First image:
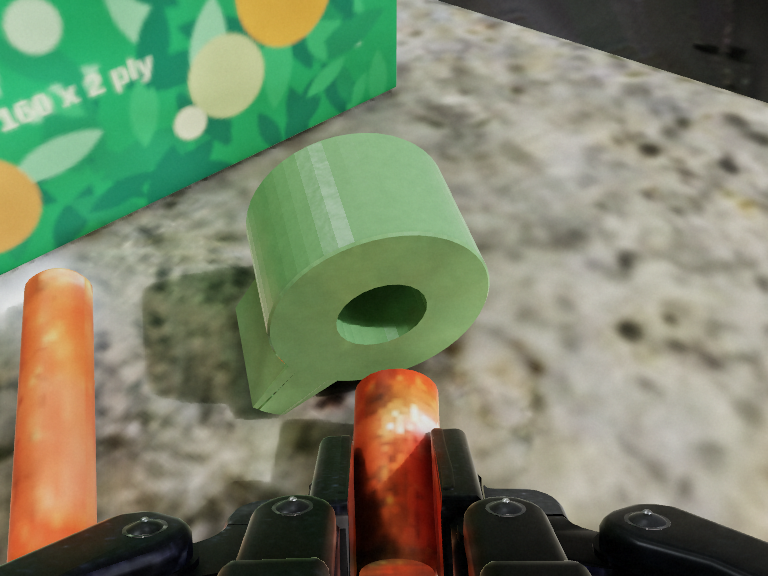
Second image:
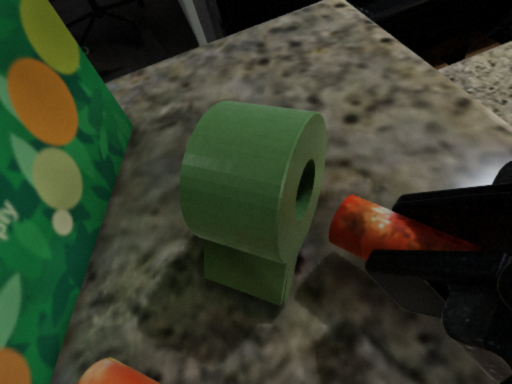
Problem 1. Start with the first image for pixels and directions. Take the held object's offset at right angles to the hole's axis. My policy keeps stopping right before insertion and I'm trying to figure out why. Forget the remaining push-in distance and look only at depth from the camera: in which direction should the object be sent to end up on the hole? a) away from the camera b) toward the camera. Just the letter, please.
b
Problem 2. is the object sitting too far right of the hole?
no
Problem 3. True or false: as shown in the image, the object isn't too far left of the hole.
False
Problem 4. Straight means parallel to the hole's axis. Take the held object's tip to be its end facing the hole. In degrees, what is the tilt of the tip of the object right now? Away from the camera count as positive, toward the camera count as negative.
+9°
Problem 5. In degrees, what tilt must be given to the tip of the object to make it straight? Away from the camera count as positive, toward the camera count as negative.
-9°
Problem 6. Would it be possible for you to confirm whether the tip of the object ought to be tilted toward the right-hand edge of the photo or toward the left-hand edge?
It ought to be tilted toward the left-hand edge.
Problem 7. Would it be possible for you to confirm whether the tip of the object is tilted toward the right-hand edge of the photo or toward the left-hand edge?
It is tilted toward the right-hand edge.
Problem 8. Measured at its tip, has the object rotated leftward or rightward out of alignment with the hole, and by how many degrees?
Rightward, 14°
